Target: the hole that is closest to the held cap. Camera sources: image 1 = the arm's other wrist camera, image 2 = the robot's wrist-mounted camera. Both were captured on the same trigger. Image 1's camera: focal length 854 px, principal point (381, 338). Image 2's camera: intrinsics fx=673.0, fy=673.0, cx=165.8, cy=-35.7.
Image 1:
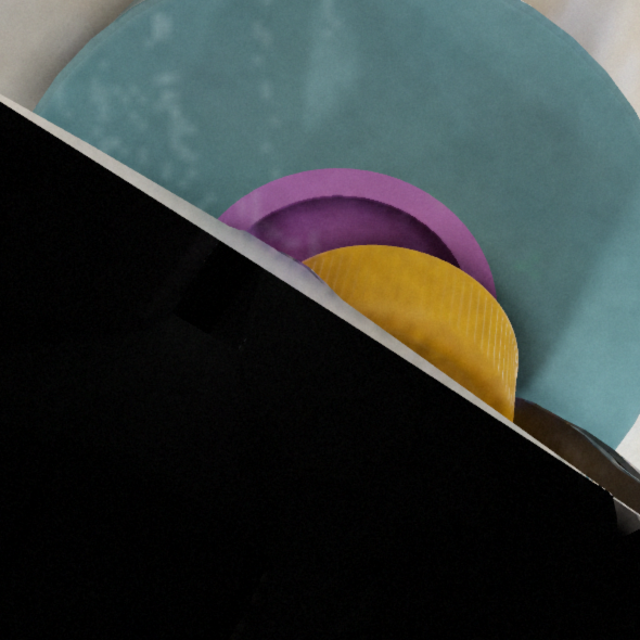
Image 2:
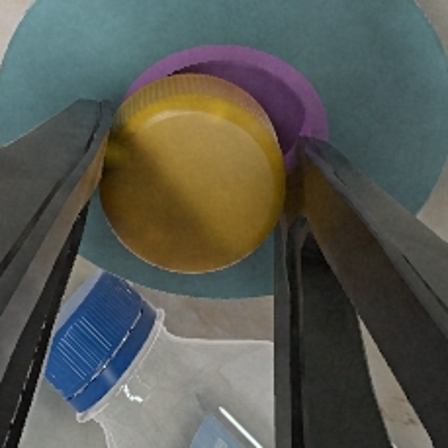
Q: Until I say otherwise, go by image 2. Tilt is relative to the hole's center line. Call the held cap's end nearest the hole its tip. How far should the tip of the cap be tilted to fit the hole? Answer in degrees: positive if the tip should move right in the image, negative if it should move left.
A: +4°
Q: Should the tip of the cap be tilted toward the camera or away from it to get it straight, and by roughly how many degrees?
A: Toward the camera, 15°
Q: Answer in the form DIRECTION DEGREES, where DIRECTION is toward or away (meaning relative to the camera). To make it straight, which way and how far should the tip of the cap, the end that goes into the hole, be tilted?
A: toward 15
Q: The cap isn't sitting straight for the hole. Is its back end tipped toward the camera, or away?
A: Toward
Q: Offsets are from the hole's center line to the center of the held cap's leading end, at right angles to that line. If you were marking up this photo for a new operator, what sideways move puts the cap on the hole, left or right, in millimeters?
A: Right, 5.3 mm
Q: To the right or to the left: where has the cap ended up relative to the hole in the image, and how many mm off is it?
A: To the left, 5.3 mm
